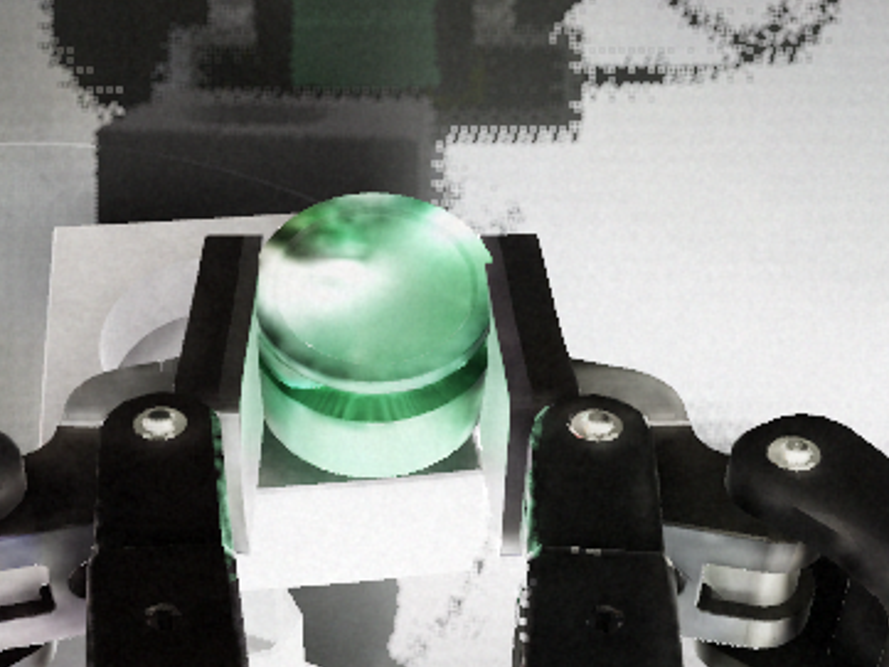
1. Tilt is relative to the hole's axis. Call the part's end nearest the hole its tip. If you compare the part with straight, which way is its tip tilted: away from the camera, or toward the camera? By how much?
Away from the camera, 3.1 degrees

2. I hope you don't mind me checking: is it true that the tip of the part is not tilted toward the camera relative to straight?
Yes

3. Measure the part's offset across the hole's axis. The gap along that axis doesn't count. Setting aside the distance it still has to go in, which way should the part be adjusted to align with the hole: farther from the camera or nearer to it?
Farther

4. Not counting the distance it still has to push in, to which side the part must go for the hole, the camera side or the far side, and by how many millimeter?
To the far side, 11.5 mm.

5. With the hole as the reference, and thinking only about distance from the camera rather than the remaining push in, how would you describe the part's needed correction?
Further from the camera

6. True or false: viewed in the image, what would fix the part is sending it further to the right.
False
